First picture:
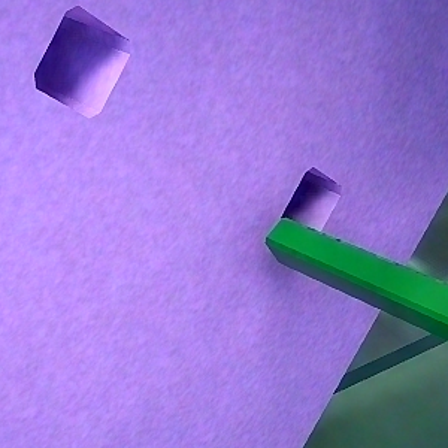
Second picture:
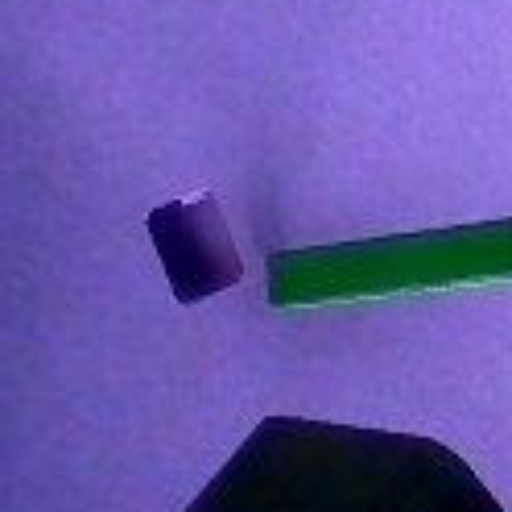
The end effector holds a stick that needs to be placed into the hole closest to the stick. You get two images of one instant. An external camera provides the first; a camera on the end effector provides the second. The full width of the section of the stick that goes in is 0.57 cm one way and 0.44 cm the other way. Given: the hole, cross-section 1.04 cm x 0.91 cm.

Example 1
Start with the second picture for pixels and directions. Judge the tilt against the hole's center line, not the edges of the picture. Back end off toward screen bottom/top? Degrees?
Toward screen bottom, 8°
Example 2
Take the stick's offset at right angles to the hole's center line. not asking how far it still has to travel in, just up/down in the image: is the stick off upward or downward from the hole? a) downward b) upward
a
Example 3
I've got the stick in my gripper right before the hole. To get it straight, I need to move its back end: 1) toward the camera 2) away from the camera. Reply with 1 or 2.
2
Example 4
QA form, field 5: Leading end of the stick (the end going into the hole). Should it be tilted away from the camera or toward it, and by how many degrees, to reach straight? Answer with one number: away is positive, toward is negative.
-2°
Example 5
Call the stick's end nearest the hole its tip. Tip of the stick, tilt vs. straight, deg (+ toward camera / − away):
-2°
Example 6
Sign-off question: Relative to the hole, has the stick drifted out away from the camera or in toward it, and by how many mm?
Out away from the camera, 6.6 mm
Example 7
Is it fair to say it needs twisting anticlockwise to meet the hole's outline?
Yes
